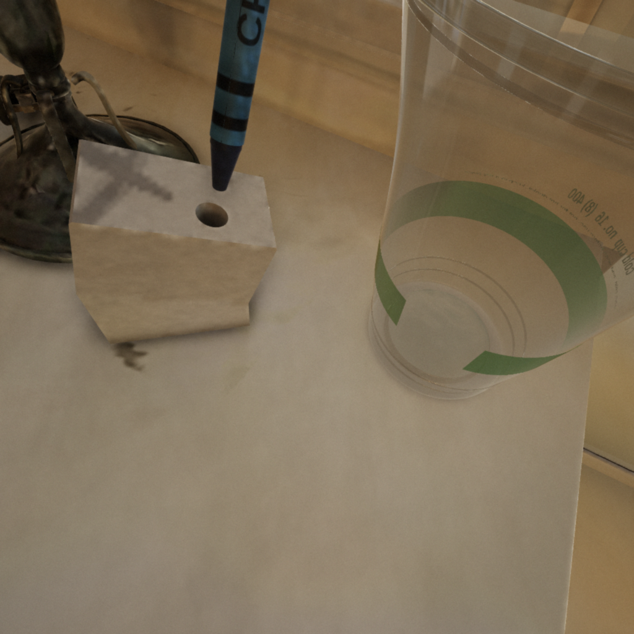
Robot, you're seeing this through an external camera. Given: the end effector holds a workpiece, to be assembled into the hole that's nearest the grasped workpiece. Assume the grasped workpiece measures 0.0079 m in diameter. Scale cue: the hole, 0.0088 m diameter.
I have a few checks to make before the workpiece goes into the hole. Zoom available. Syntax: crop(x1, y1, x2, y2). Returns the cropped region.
crop(80, 20, 310, 250)
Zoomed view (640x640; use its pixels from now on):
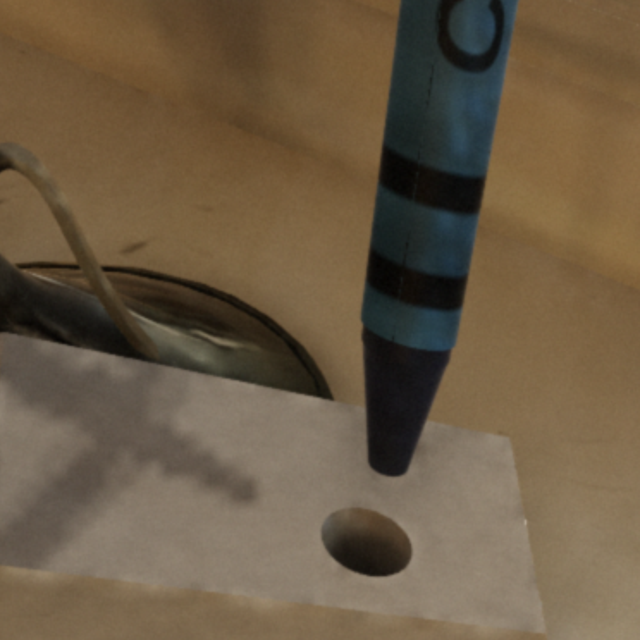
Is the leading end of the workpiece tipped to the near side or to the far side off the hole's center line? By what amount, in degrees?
16° to the near side
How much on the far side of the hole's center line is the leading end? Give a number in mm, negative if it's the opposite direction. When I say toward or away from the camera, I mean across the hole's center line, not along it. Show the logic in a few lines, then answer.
Leading end at [387, 470], hole at [367, 541]
Gap along the axis ≈ 9.6 mm
Pushed straight in, it lands at [365, 543]
Its miss has a component of 2.6 px to the near side
Scale that way ≈ 7.32 px/mm
Offset = 2.6 / 7.32 = 0.4 mm
Final answer: -0.4
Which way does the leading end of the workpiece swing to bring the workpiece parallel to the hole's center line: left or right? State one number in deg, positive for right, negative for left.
-7
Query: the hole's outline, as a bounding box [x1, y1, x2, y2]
[320, 507, 412, 576]
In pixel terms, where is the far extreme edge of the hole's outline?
[376, 511]
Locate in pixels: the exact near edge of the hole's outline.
[358, 573]
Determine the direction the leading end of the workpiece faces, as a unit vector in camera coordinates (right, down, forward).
[-0.30, 0.73, 0.61]
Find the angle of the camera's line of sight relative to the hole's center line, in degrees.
46
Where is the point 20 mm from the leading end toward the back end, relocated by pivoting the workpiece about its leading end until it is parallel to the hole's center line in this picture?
[445, 274]
